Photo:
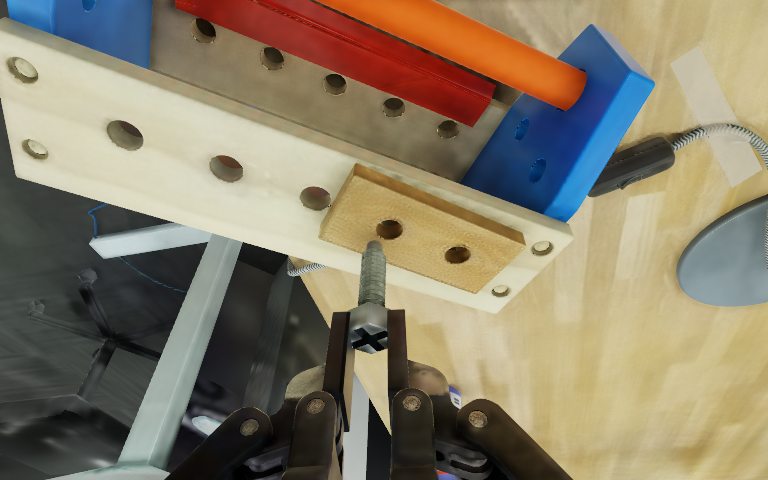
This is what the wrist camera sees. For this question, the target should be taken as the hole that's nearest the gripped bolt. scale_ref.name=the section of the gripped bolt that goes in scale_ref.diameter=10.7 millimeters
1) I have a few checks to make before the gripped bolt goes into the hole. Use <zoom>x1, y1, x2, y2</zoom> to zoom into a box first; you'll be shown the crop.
<zoom>320, 200, 440, 320</zoom>
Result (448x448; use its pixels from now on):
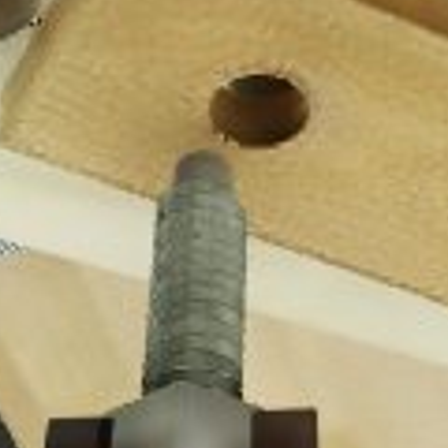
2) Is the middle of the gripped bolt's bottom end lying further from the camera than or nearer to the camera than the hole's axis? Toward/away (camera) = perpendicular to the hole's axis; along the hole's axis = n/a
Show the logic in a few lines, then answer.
Leading end at (203, 170), hole at (259, 113)
Gap along the axis ≈ 4.5 mm
Pushed straight in, it lands at (205, 145)
Its miss has a component of 33.5 px further from the camera
Scale that way ≈ 5.8 px/mm
Offset = 33.5 / 5.8 = 5.8 mm
Final answer: Further
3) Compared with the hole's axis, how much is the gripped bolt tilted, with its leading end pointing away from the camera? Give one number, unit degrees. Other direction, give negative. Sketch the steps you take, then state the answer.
Leading end at (203, 170)
30 mm back along its center line: (193, 358)
If it were straight, that would be at (194, 367)
The difference has a component of 8.8 px nearer to the camera
At about 5.62 px/mm, that's 8.8 / 5.62 = 1.6 mm
Its tail end leans asin(1.6 / 30) = 3° that way, so its leading end points further from the camera
Final answer: +3
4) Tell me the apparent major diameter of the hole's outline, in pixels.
100 px
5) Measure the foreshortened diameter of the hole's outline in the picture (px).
72 px
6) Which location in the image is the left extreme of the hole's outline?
(208, 111)
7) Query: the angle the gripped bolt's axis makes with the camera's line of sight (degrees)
43°
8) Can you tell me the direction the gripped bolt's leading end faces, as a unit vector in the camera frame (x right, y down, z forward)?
[0.02, -0.67, 0.74]
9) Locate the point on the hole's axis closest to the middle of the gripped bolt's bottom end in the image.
(258, 139)
